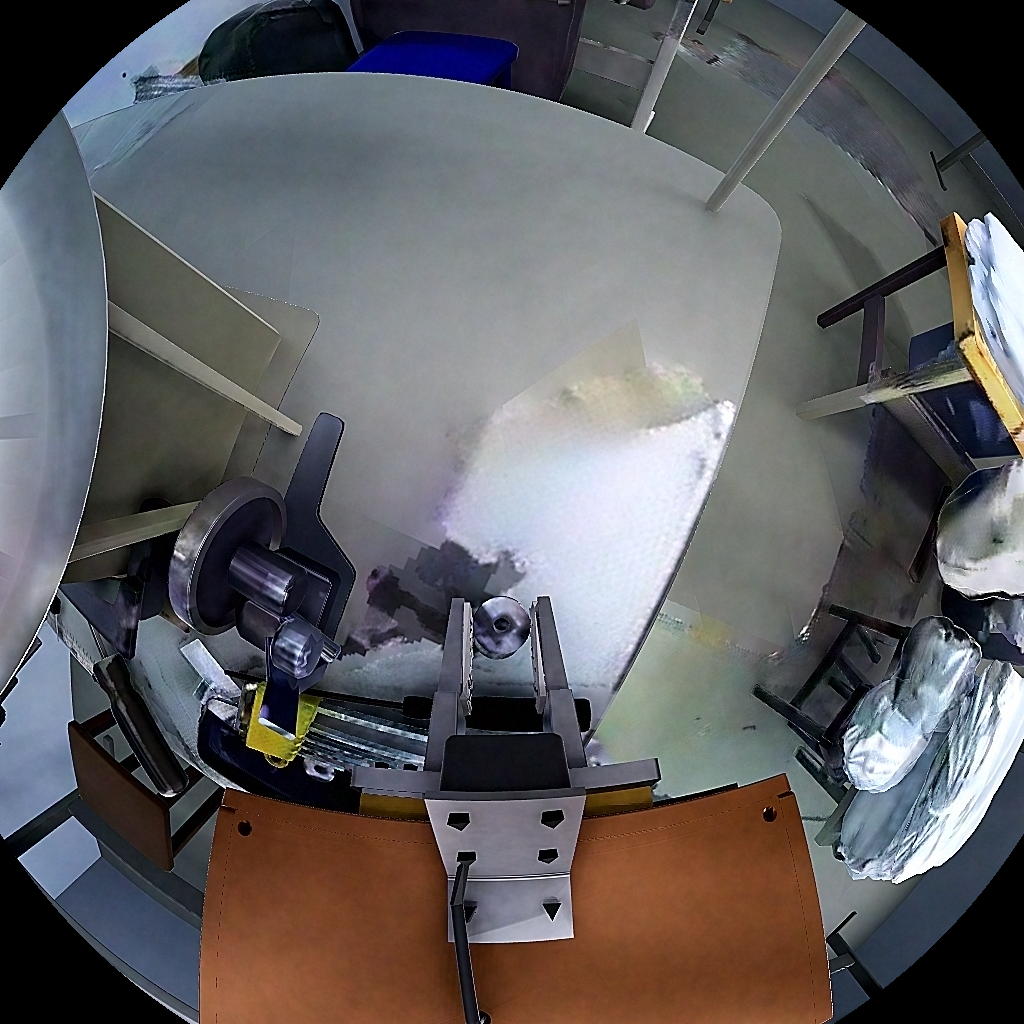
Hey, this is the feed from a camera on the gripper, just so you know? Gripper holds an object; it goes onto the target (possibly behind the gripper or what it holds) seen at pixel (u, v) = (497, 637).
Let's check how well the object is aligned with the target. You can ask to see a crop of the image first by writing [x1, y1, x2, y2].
[420, 520, 590, 690]
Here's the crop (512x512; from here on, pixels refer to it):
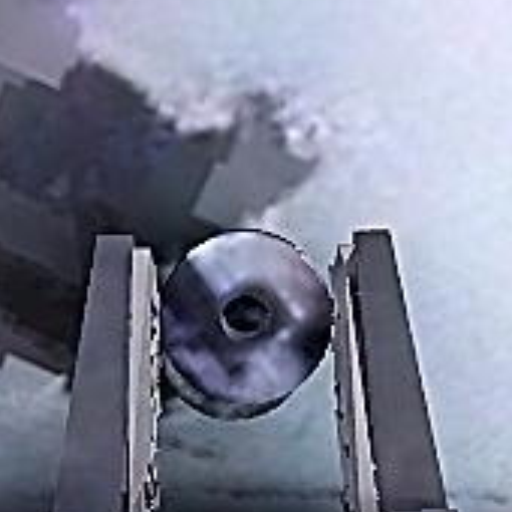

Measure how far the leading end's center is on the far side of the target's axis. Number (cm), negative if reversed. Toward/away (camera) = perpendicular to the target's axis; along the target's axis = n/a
-1.4

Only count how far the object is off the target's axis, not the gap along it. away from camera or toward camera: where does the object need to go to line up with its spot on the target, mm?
away from camera, 14 mm

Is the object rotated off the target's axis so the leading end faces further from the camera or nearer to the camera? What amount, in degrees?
9° further

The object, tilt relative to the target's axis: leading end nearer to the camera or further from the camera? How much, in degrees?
9° further

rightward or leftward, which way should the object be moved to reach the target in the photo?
leftward

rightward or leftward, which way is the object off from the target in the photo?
rightward

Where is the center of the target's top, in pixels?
[233, 355]

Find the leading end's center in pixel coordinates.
[245, 310]

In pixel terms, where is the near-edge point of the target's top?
[233, 286]

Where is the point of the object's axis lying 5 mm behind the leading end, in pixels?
[245, 315]

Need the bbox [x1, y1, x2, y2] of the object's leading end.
[162, 228, 328, 391]

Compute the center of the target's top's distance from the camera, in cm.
19.4 cm

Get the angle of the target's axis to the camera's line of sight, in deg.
18

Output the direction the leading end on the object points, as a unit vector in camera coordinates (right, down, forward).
[-0.03, 0.14, 0.99]

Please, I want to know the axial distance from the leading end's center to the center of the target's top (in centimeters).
2.3

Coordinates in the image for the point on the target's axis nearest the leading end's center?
[233, 408]

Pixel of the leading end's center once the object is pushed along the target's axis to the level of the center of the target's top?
[244, 267]

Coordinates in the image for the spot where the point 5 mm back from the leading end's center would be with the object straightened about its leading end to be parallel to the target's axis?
[245, 321]
